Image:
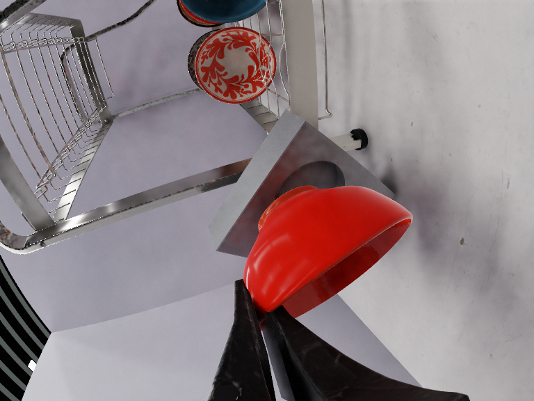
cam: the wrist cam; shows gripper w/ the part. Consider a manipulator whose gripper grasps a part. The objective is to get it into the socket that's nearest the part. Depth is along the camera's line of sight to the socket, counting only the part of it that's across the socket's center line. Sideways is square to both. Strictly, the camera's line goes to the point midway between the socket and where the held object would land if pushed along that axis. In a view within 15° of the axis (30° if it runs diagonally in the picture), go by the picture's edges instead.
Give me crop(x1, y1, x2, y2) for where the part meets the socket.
crop(180, 90, 400, 310)
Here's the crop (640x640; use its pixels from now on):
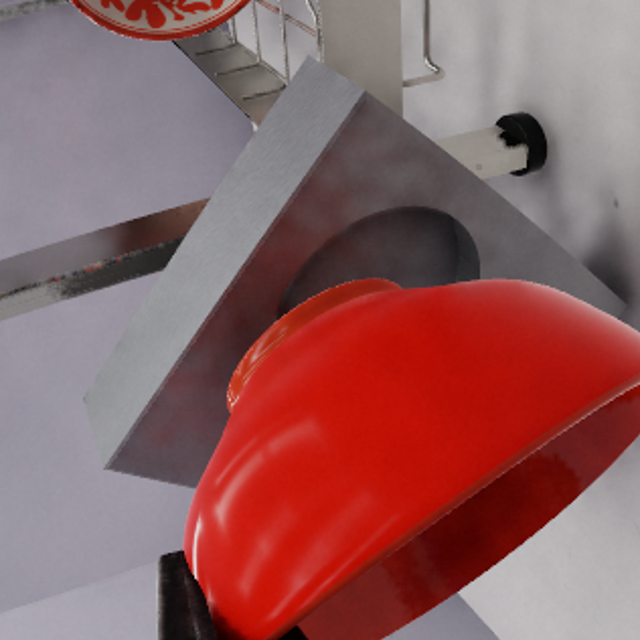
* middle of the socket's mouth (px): (382,313)
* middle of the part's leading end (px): (319,354)
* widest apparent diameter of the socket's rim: 237 px
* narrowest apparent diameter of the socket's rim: 163 px
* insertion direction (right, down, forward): [-0.35, -0.56, 0.75]
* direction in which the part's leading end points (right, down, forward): [-0.48, -0.70, 0.53]
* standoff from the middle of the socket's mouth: 11.8 mm
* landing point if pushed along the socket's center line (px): (298,326)

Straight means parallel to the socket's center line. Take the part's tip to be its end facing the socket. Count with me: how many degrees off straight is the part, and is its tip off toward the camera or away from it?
16 degrees, toward the camera.

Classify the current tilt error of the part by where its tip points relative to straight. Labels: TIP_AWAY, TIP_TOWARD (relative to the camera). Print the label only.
TIP_TOWARD

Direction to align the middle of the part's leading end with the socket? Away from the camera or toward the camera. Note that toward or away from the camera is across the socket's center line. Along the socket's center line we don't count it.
away

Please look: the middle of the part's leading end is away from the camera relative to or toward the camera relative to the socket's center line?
toward
